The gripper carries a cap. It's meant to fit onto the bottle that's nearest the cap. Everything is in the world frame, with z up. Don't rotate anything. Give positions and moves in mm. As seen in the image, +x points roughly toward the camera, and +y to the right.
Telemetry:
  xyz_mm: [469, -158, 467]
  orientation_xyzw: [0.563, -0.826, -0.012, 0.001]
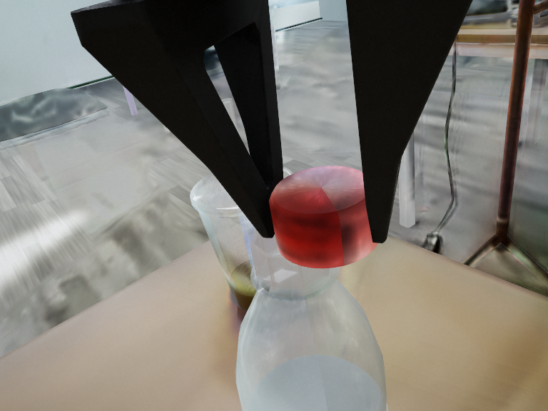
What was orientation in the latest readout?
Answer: [0.563, -0.826, -0.012, 0.001]

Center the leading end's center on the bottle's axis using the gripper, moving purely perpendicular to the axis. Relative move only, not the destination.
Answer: [-12, -12, 0]

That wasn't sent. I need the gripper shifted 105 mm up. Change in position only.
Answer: [0, 0, 105]
